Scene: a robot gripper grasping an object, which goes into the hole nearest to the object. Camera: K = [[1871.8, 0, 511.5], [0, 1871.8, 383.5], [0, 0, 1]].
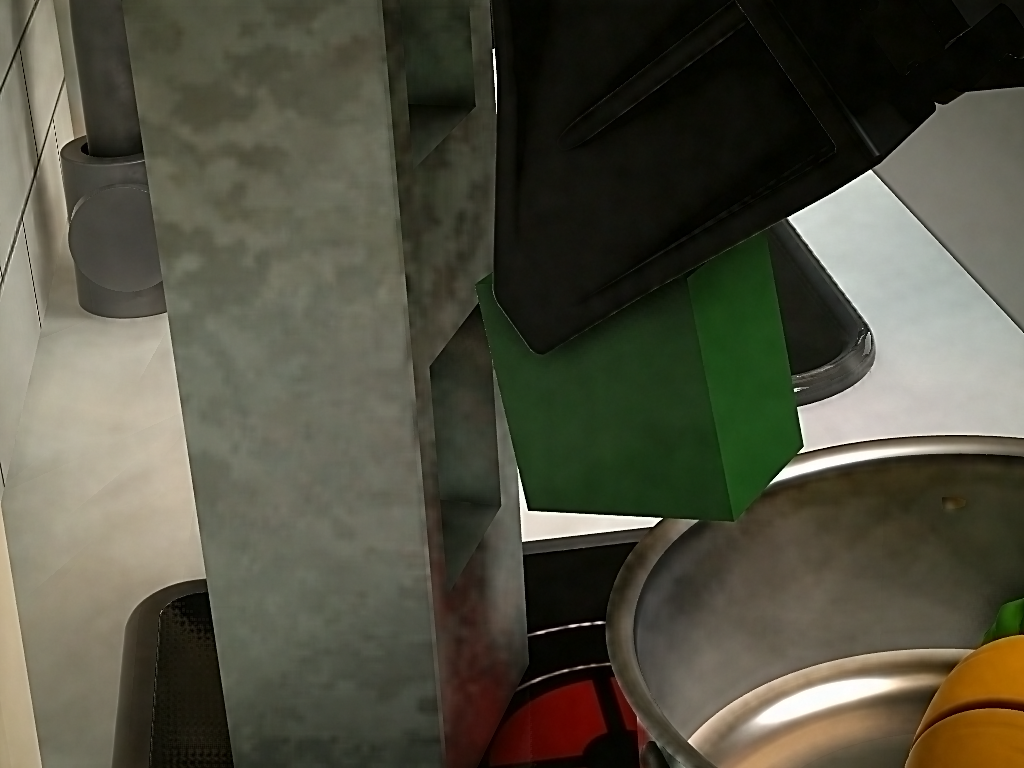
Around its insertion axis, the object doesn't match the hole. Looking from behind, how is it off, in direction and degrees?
Clockwise by 2°

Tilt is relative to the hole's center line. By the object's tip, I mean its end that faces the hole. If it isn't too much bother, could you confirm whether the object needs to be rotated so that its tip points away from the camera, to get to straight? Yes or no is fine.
No

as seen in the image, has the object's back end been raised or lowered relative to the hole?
it's been raised.

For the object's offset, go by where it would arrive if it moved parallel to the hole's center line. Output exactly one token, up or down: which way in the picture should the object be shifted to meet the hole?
down

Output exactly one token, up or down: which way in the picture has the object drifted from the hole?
up

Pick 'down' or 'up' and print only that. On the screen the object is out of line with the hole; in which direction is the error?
up

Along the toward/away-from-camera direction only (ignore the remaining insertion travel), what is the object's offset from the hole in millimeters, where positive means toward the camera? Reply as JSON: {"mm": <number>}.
{"mm": 18}

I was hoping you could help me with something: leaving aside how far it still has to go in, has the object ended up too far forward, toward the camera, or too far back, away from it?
forward
